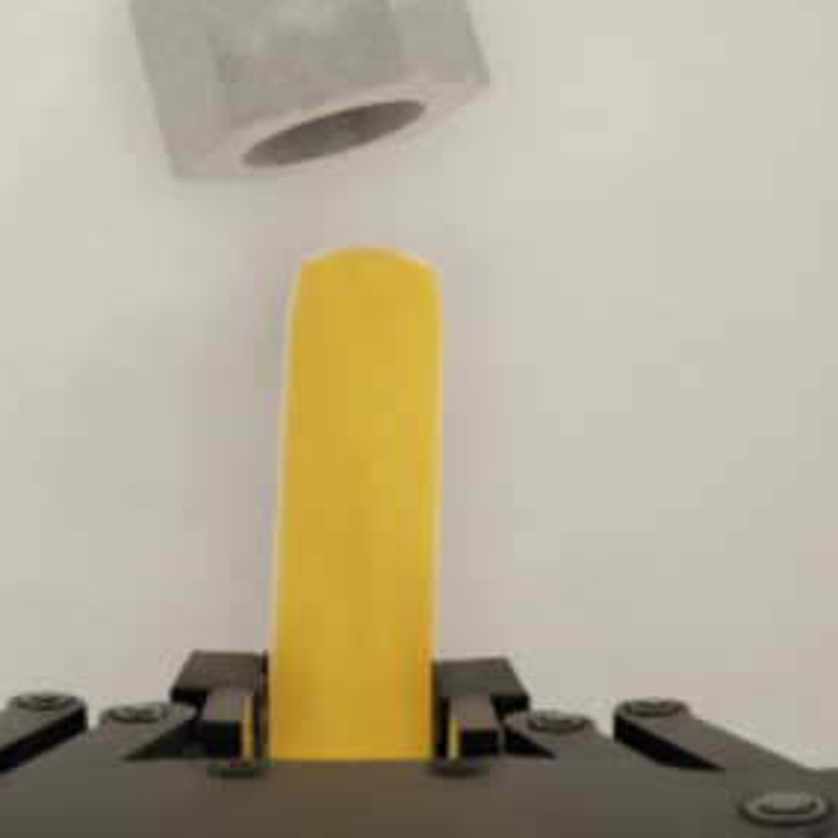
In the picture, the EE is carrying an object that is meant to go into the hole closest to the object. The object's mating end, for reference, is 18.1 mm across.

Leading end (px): (367, 251)
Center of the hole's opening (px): (333, 134)
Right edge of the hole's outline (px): (426, 107)
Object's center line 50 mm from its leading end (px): (351, 684)
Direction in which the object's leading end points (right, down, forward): [0.03, -0.97, 0.24]
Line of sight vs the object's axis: 82.1 degrees
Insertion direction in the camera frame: [-0.29, -0.93, 0.21]
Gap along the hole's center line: 14 mm
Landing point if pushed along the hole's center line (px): (333, 136)
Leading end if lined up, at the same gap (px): (368, 251)
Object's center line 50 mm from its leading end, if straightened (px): (493, 665)

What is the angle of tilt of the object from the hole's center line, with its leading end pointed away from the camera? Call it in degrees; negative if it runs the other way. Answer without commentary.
1.4

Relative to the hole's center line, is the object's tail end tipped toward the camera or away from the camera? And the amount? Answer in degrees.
Toward, 1.4 degrees

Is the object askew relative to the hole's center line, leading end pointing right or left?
Right

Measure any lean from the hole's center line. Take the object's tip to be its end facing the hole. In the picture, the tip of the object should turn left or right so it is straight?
left
